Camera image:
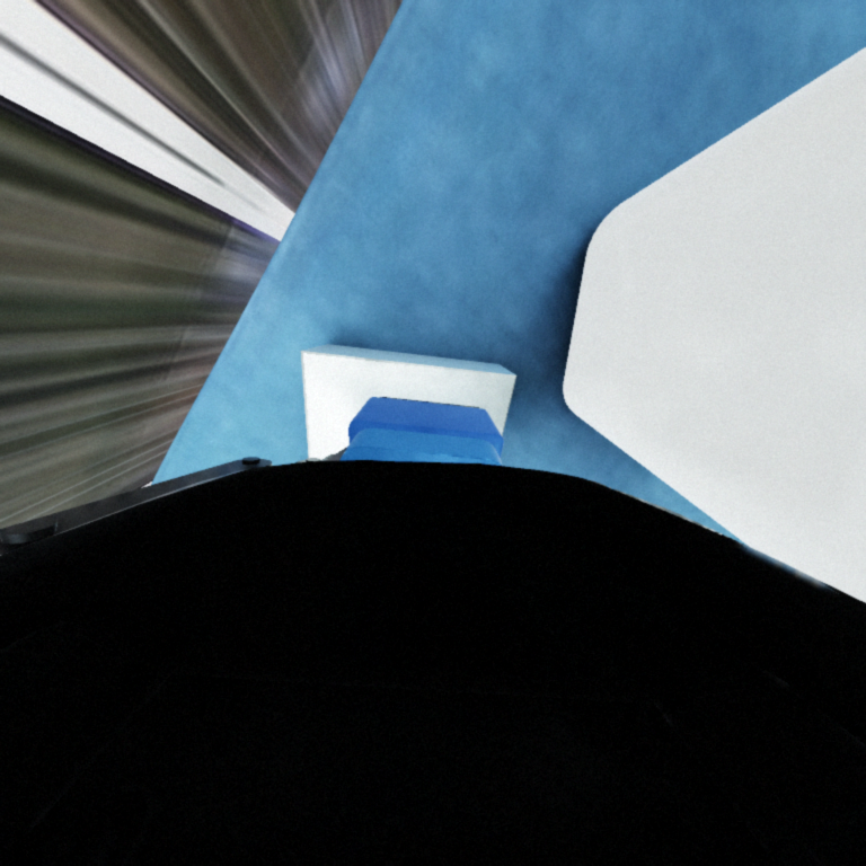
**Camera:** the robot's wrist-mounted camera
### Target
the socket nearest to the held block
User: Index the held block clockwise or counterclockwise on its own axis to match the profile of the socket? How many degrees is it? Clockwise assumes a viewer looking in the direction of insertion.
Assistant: 0°
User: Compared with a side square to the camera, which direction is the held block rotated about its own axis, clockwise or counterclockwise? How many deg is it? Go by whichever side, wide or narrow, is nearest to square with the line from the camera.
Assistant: clockwise, 2°
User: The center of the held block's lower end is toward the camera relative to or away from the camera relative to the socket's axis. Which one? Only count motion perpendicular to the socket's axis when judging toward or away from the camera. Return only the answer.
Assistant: toward
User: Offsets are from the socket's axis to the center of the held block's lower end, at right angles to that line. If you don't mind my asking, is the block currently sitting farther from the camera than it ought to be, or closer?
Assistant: closer
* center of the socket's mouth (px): (427, 452)
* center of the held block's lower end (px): (423, 456)
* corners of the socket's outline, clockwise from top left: (376, 395), (488, 407), (469, 499), (373, 491)
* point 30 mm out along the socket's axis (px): (427, 477)
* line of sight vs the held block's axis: 28°
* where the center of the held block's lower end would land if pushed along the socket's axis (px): (423, 444)
